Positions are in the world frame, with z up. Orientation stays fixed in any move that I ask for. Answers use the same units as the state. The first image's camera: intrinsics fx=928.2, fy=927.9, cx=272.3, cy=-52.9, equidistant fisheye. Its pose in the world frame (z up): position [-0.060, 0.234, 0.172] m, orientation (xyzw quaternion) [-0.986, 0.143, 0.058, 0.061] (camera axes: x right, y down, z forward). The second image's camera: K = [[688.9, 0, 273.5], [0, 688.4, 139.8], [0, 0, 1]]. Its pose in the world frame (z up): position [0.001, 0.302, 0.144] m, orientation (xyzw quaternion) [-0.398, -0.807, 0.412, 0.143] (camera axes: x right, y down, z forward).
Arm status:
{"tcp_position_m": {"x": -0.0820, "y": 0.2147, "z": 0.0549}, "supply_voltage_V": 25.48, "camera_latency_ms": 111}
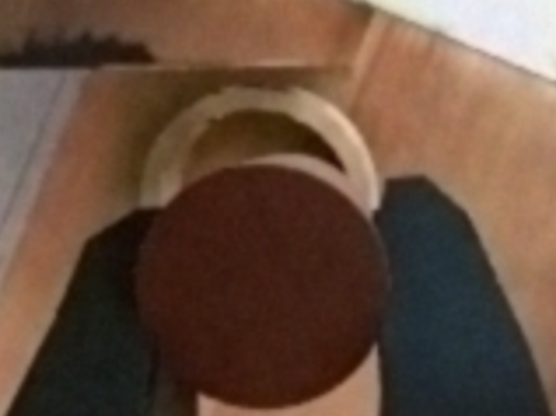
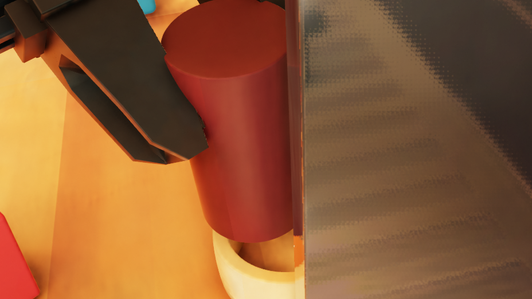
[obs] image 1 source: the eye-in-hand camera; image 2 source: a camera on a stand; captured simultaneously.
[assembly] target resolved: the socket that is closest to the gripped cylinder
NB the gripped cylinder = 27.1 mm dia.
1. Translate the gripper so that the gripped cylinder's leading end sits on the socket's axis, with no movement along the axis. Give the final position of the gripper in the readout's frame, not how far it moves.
{"x": -0.0876, "y": 0.2199, "z": 0.0549}
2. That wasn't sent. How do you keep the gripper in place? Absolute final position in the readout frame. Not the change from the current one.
{"x": -0.0820, "y": 0.2147, "z": 0.0549}
